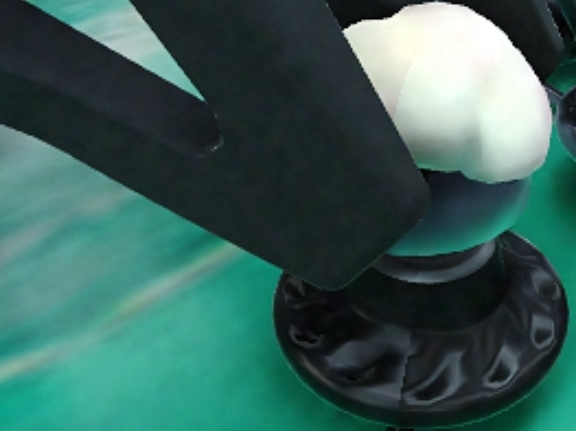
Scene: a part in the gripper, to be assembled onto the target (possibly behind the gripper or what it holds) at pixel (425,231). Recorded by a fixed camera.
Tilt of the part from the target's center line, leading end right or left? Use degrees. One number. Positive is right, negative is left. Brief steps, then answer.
Leading end at (412, 180)
10 mm back along its center line: (413, 95)
If it were straight, that would be at (414, 96)
The difference has a component of 1.4 px left
At about 10.12 px/mm, that's 1.4 / 10.12 = 0.1 mm
Its top leans asin(0.1 / 10) = 1° that way, so its leading end points right
Final answer: 1
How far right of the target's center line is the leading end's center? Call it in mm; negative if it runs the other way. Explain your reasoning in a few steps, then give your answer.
Leading end at (412, 180), target at (425, 231)
Gap along the axis ≈ 13.4 mm
Pushed straight on, it lands at (409, 274)
Its miss has a component of 14.4 px left
Scale that way ≈ 8.22 px/mm
Offset = 14.4 / 8.22 = 1.8 mm
Final answer: -1.8
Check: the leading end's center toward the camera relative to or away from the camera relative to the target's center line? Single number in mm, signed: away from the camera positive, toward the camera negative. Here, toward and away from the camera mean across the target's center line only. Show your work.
Leading end at (412, 180), target at (425, 231)
Gap along the axis ≈ 13.4 mm
Pushed straight on, it lands at (409, 274)
Its miss has a component of 43.9 px toward the camera
Scale that way ≈ 5.27 px/mm
Offset = 43.9 / 5.27 = 8.3 mm
Final answer: -8.3
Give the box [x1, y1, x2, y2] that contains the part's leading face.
[294, 123, 530, 255]
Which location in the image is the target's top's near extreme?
(423, 281)
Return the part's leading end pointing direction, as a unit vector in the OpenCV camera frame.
[0.08, 0.88, 0.46]
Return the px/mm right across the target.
7.9
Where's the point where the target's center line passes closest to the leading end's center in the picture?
(430, 140)
